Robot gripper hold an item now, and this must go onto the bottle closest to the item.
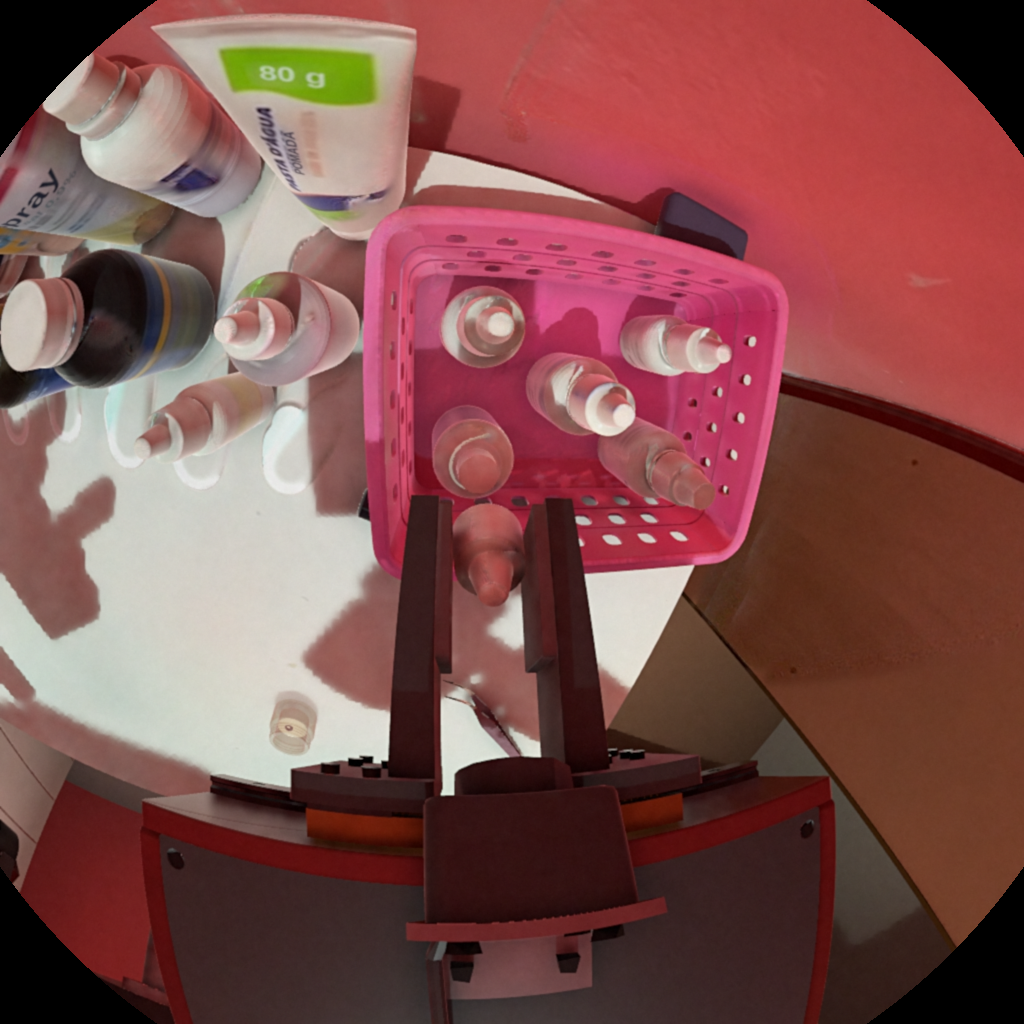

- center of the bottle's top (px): (478, 474)
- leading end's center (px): (486, 535)
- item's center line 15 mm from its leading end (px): (489, 563)
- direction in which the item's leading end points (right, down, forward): [-0.10, -0.41, 0.91]
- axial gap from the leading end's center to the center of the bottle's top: 28 mm
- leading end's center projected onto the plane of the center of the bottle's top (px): (475, 498)
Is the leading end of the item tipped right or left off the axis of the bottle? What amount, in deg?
4.6° right
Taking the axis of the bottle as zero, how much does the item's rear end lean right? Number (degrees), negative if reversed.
-4.6
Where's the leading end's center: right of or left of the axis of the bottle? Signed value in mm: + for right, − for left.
-3
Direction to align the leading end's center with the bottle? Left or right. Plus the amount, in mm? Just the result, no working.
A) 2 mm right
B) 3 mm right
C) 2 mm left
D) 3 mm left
B
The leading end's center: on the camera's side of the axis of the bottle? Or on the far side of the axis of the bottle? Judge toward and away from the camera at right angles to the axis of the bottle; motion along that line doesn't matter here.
far side
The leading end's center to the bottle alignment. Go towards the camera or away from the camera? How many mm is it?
8 mm towards
